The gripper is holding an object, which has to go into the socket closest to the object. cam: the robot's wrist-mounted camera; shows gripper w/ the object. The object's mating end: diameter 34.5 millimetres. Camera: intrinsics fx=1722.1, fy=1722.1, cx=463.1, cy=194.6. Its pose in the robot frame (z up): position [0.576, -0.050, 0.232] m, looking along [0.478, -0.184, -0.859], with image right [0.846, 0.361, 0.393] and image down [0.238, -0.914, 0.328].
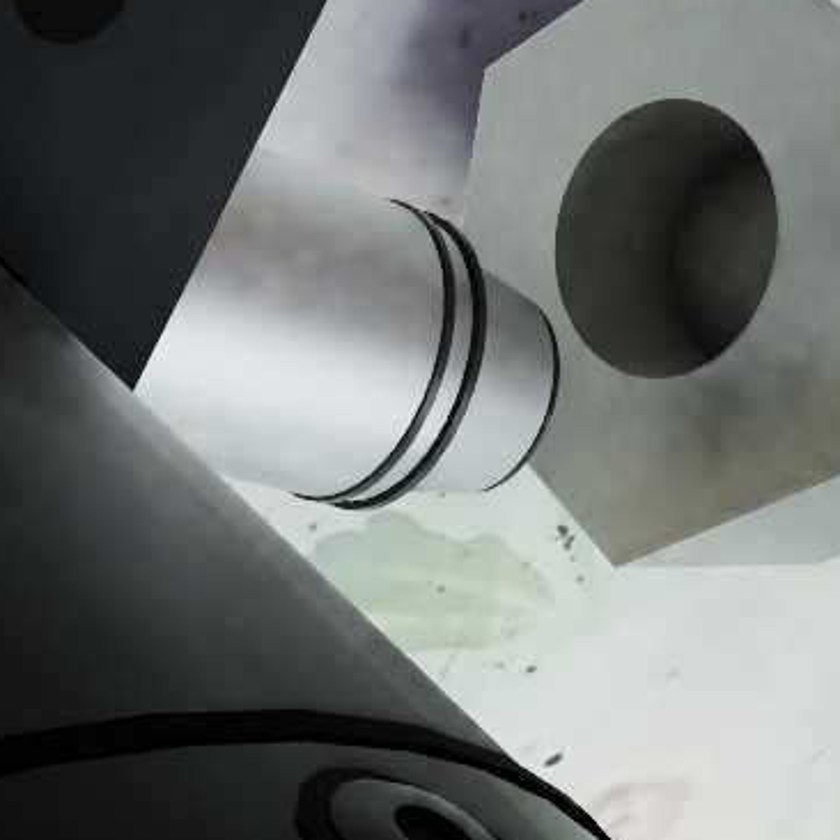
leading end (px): (490,393)

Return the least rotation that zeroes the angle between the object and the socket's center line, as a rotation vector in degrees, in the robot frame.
[2, 10, 6]

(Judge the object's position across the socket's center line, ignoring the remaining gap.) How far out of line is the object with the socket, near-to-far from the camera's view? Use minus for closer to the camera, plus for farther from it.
+6 mm

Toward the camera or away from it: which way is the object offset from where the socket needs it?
Away
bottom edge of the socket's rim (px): (641,377)
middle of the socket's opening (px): (659,237)
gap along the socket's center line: 21 mm

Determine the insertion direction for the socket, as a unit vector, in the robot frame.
[0.96, 0.00, -0.28]

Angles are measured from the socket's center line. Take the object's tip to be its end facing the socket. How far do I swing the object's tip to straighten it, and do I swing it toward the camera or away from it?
7°, away from the camera
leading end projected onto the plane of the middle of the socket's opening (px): (602,402)
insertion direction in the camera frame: [0.70, 0.14, 0.70]
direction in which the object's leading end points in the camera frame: [0.75, 0.31, 0.59]

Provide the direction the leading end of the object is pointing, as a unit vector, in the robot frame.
[0.99, -0.12, -0.11]
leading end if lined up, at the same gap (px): (550,216)
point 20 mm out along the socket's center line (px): (553,216)

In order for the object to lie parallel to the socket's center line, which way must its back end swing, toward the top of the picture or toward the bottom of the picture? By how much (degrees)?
10° down

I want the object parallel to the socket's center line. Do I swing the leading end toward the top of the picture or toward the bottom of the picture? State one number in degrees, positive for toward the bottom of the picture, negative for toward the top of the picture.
-10
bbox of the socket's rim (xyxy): [555, 98, 777, 378]
